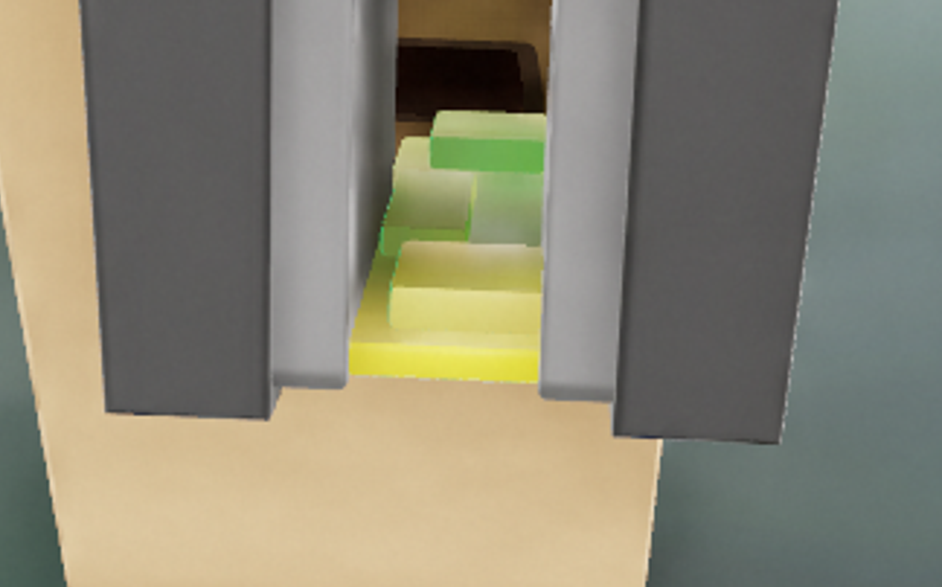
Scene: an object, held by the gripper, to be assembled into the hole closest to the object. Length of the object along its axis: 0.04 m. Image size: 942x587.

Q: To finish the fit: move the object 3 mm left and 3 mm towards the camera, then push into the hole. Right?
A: Not yet. Tilt the object's back end 25° away from the camera, pivoting on its leading end. Then make that move, and guide it straight in.
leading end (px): [478, 137]
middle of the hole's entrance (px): [436, 81]
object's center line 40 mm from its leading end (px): [443, 342]
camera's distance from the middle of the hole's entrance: 12.5 cm
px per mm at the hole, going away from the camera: 14.4
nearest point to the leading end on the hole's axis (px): [435, 97]
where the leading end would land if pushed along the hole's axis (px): [479, 121]
